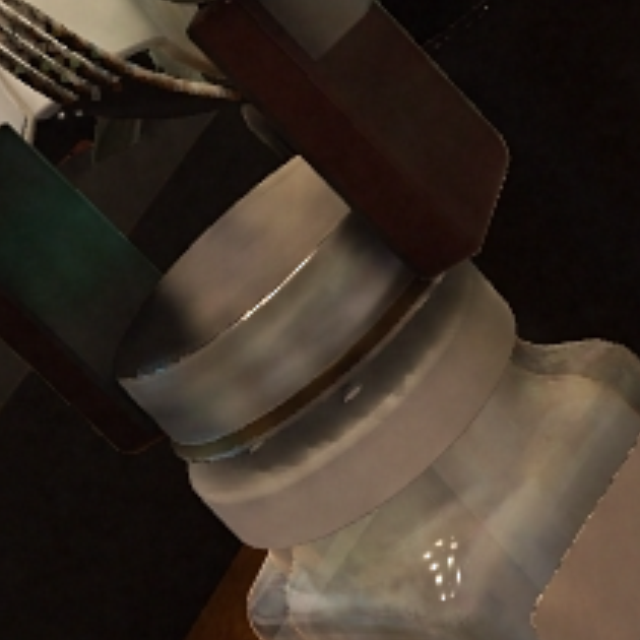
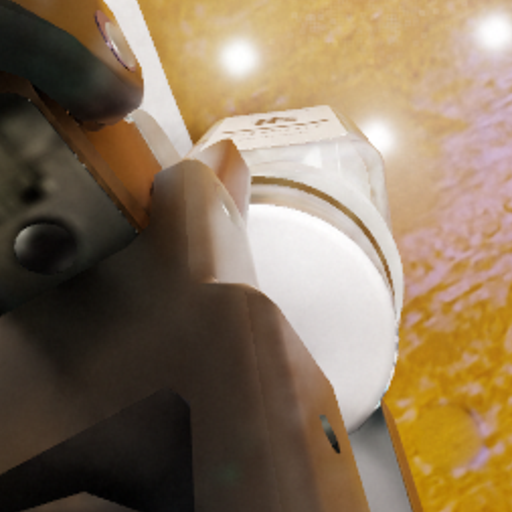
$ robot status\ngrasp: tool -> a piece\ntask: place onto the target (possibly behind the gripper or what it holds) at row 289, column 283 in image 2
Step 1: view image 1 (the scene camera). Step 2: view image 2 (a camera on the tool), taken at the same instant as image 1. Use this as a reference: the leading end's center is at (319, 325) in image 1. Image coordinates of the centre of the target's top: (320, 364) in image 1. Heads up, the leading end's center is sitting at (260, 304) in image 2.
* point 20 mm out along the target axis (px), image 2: (283, 339)
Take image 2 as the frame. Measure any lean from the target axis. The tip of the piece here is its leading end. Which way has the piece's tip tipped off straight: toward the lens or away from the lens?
Toward the lens, by 4°.
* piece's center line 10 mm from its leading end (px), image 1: (261, 263)
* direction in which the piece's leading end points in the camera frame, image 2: [0.04, -0.15, 0.99]
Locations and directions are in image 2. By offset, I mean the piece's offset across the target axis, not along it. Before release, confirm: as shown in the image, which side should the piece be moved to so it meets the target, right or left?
Right
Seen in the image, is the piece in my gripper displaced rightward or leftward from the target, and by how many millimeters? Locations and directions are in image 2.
Leftward, 3.8 mm
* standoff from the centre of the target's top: 2.4 mm
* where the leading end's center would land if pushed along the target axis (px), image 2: (260, 298)
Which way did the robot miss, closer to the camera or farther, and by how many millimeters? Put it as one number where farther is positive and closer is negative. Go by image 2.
+1.8 mm
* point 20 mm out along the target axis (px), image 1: (208, 238)
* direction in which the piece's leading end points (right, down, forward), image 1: [0.69, 0.70, 0.21]
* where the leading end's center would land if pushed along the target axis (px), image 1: (332, 340)
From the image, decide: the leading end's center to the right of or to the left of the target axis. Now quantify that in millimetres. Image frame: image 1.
right, 2.8 mm
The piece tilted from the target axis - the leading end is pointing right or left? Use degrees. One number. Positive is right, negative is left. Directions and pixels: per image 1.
1
